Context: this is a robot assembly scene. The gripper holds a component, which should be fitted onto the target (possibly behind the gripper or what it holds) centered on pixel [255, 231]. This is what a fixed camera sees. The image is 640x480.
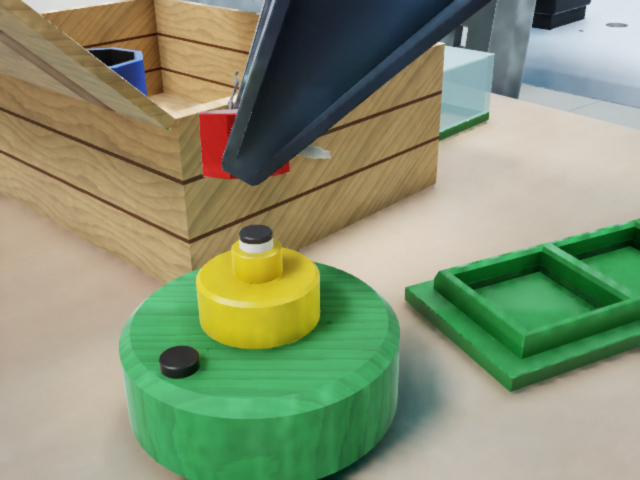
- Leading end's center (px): (245, 173)
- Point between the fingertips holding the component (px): (242, 167)
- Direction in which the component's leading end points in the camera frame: [0.03, 0.97, 0.22]
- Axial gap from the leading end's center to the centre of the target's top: 12 mm
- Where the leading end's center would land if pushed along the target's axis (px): (248, 220)
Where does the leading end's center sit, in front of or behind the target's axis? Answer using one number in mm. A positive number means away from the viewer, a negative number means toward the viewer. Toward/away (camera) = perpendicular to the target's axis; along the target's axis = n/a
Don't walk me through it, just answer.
+6
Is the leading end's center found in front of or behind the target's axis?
Behind
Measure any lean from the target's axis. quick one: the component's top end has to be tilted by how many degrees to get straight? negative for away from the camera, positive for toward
+13.8°
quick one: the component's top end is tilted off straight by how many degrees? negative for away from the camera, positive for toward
-13.8°
